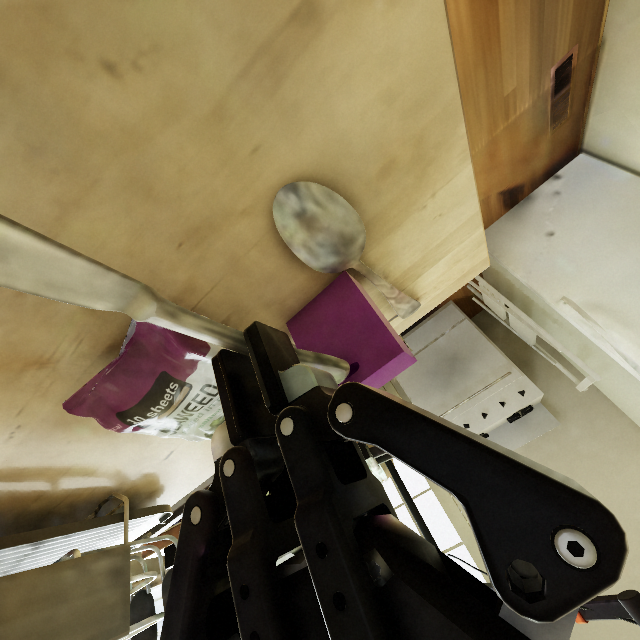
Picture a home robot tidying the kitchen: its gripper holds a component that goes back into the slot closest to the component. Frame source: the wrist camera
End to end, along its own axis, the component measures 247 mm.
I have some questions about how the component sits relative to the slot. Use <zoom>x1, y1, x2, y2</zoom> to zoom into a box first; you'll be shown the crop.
<zoom>280, 300, 380, 400</zoom>
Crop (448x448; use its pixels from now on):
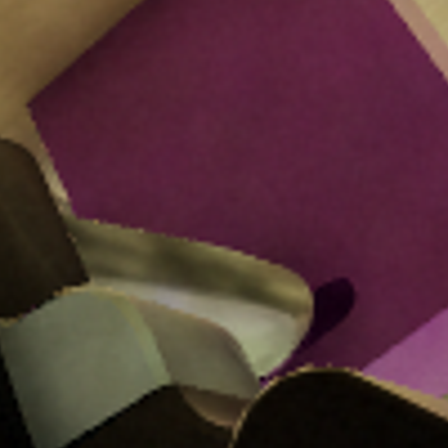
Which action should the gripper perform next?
Swing the component's tail end 3° nearer to the camera, pivoting on its leading end. Shift the component 2 mm toward the top of the picture and 1 mm further from the camera. Then push it straight in.
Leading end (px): (274, 355)
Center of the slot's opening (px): (279, 342)
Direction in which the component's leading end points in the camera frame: [0.58, 0.34, 0.74]
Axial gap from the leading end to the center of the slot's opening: 1 mm
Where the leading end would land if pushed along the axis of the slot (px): (279, 356)
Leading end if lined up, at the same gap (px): (275, 340)
